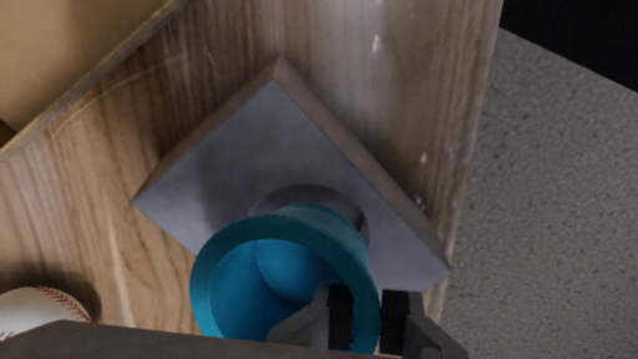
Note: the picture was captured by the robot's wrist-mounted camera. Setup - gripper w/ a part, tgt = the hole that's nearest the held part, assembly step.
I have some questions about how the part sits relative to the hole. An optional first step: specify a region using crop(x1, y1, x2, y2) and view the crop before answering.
crop(210, 99, 470, 359)
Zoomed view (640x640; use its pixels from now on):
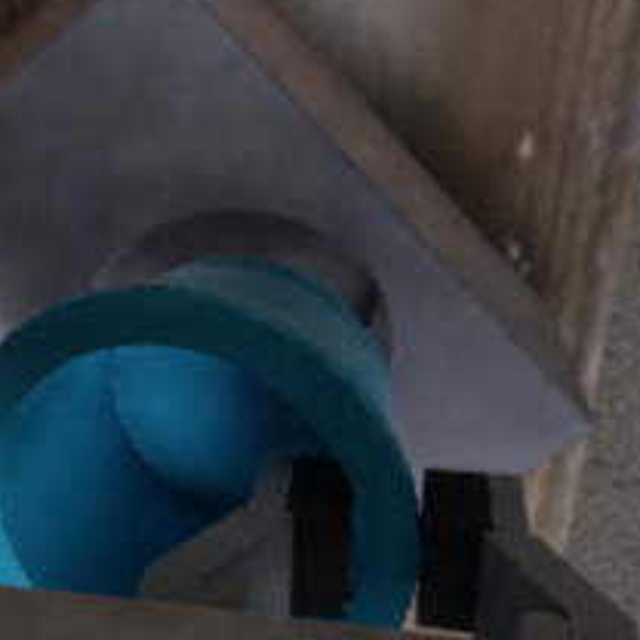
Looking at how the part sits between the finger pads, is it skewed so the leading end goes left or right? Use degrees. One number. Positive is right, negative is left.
7
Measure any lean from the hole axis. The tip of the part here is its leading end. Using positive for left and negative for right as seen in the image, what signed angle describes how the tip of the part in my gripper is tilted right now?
-15°
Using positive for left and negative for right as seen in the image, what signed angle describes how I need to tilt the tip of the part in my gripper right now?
15°
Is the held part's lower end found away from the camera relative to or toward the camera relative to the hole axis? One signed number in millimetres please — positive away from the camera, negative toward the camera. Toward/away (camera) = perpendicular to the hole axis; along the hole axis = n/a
-5.2
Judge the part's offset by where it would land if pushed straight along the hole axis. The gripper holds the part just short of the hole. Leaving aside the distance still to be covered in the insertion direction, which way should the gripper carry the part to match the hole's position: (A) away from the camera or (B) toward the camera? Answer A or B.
A
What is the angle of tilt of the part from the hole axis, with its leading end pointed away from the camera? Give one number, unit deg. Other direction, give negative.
9
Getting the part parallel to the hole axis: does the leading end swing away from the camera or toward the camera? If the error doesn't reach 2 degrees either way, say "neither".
Toward
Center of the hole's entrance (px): [235, 347]
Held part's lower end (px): [245, 392]
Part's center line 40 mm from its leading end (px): [176, 512]
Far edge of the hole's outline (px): [232, 469]
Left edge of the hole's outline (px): [76, 344]
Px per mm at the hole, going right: 4.9
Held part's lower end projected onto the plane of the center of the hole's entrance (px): [246, 326]
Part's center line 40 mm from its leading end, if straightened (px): [242, 551]
